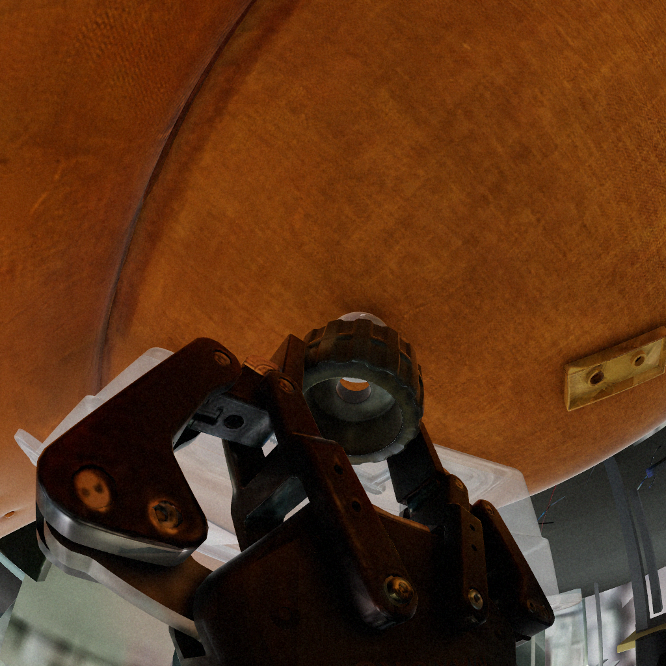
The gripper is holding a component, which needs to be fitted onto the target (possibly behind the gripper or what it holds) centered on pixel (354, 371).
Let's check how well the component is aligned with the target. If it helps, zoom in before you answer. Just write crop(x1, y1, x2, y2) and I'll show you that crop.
crop(260, 280, 450, 470)
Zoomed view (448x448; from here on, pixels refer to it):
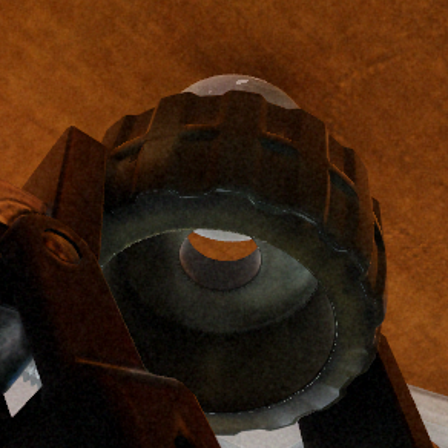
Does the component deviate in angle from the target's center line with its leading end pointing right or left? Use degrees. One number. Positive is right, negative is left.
0.0
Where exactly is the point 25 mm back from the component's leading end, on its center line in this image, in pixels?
(211, 312)
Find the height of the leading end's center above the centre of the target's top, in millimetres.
5.9 mm
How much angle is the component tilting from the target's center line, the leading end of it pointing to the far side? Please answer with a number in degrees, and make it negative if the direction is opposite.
10.2
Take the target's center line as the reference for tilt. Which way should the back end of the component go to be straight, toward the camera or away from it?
Away from the camera, by 10.2°.
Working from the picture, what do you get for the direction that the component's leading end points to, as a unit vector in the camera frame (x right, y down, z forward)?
[0.14, -0.47, 0.87]
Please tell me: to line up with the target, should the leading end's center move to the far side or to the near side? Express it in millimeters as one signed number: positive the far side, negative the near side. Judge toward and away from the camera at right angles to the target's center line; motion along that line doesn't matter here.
2.8
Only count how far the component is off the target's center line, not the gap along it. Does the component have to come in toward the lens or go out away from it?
out
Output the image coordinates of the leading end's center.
(224, 227)
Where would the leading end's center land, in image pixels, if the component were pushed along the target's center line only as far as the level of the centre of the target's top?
(227, 206)
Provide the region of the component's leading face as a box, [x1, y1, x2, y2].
[73, 87, 379, 340]
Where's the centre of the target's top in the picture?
(223, 215)
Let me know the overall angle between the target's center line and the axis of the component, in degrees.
10.2°
